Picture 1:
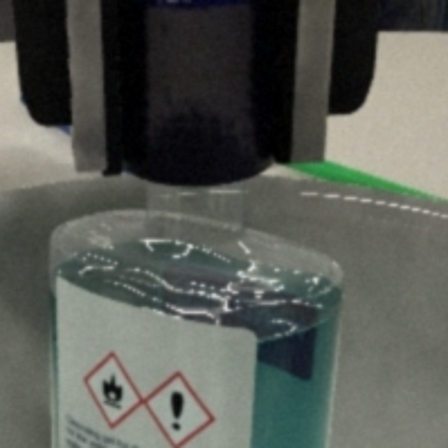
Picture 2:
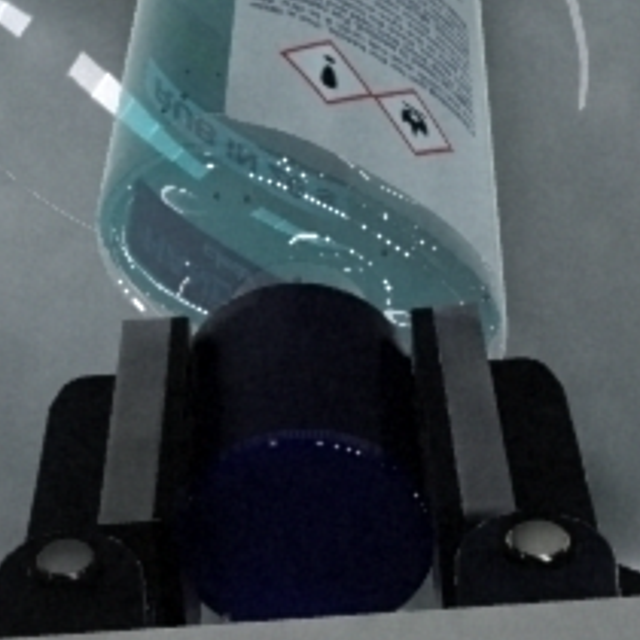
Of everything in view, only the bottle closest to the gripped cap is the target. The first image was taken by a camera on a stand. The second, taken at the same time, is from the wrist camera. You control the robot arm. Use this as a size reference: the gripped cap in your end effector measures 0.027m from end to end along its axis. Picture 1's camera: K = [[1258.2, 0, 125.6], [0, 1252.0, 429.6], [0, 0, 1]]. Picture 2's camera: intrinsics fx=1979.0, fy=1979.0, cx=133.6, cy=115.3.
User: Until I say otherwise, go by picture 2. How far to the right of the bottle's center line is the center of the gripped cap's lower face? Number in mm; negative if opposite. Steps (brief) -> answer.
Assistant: Leading end at (296, 377), bottle at (301, 317)
Gap along the axis ≈ 11.9 mm
Pushed straight on, it lands at (300, 305)
Its miss has a component of 2.4 px to the left
Scale that way ≈ 9.22 px/mm
Offset = 2.4 / 9.22 = 0.3 mm
=> -0.3
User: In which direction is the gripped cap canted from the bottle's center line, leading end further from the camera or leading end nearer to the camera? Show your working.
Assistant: If it were straight, the gripped cap would be seen about 41° from end-on
It's seen about 35° from end-on
Its back end leans 41 - 35 = 6° nearer to the camera, so its leading end points further from the camera
=> Further
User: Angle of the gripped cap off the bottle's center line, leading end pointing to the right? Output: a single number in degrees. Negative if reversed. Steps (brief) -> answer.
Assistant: Leading end at (296, 377)
20 mm back along its center line: (302, 500)
If it were straight, that would be at (290, 516)
The difference has a component of 11.4 px to the right
At about 10.56 px/mm, that's 11.4 / 10.56 = 1.1 mm
Its back end leans asin(1.1 / 20) = 3° that way, so its leading end points to the left
=> -3
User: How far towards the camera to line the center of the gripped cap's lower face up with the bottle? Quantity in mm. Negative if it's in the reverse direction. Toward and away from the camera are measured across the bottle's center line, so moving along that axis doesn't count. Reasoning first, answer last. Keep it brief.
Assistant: Picture 2: leading end at (296, 377), bottle at (301, 317)
Picture 1: leading end at (198, 155), bottle at (193, 227)
Let g be the gap along the axis, d the offset away from picture 2's camera, and s the offset to the right in picture 2
s ≈ -0.3 mm
In picture 2 it looks 6.2 mm out along the axis: 0.64 g + 0.77 d = 6.2
In picture 1 it looks 10.6 mm out along the axis: 0.94 g + 0.33 d - 0.01 s = 10.6
Solving: g = 11.9 mm, d = -1.9 mm
=> -1.9
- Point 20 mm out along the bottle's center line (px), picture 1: (198, 98)
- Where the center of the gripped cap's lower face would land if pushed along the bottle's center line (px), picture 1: (195, 231)
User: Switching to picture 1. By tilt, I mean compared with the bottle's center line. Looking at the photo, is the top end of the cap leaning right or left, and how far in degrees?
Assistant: Left, 3°
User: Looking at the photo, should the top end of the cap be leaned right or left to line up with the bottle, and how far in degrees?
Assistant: Right, 3°
